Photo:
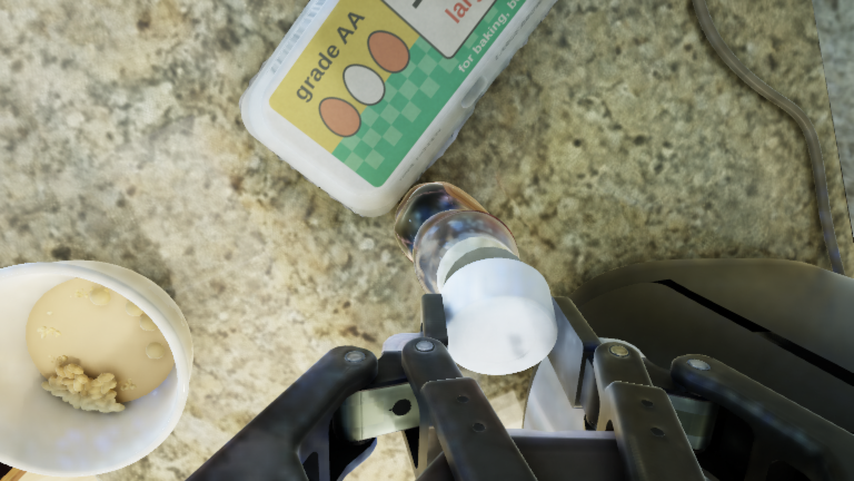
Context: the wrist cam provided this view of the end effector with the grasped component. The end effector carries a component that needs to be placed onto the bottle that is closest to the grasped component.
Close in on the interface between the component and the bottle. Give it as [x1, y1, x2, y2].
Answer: [430, 220, 600, 390]
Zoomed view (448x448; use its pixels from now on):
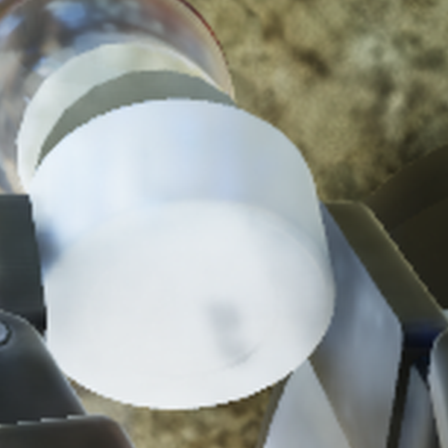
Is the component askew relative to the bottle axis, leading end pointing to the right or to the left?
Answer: right
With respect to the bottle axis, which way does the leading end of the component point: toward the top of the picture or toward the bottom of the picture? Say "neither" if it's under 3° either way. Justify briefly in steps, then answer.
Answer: Leading end at (168, 213)
10 mm back along its center line: (175, 264)
If it were straight, that would be at (188, 241)
The difference has a component of 24.2 px toward the bottom of the picture
At about 6.93 px/mm, that's 24.2 / 6.93 = 3.5 mm
Its back end leans asin(3.5 / 10) = 20° that way, so its leading end points toward the top of the picture
=> up
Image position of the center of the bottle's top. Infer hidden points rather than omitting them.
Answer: (148, 183)
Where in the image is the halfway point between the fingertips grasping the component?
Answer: (166, 256)
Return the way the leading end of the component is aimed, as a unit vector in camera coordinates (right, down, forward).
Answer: [0.02, -0.57, 0.82]
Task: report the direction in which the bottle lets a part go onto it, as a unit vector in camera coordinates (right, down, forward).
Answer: [-0.12, -0.25, 0.96]
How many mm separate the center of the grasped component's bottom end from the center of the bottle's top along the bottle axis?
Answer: 10.7 mm
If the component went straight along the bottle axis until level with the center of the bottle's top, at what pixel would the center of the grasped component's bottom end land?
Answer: (149, 186)
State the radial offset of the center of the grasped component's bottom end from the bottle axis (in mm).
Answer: 0.6
